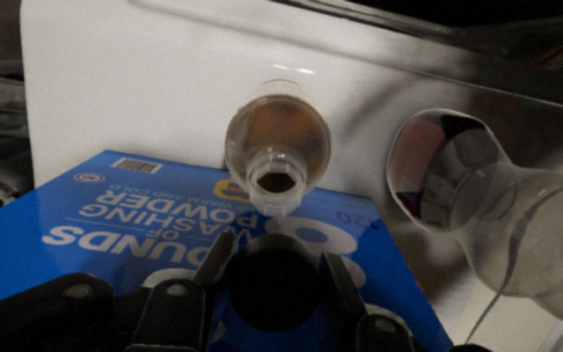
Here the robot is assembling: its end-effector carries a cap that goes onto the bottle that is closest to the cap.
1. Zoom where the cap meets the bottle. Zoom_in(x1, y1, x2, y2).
zoom_in(150, 92, 410, 352)
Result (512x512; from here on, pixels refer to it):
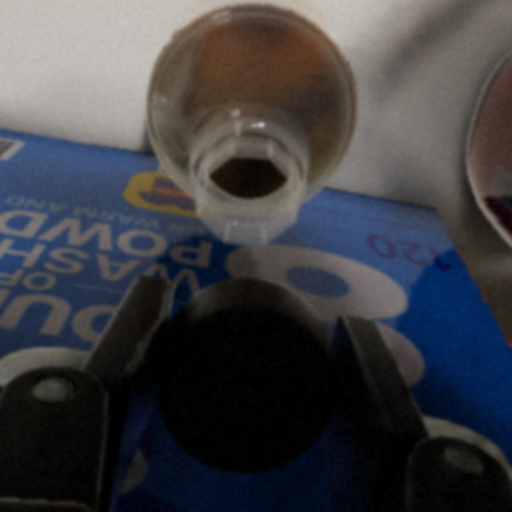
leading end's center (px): [246, 356]
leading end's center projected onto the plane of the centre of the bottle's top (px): [251, 256]
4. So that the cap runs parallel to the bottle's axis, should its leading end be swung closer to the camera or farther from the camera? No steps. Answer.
closer
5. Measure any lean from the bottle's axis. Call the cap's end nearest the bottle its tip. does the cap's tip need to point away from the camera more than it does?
no
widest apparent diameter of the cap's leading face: 167 px
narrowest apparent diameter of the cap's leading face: 155 px
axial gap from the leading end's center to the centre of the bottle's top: 36 mm
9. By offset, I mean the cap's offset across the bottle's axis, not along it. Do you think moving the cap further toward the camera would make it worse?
No
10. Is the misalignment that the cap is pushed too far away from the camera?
Yes
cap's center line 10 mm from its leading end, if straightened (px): [245, 396]
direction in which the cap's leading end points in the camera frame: [-0.01, -0.17, 0.99]
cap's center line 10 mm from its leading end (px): [246, 385]
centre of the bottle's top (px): [248, 200]
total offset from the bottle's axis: 14 mm
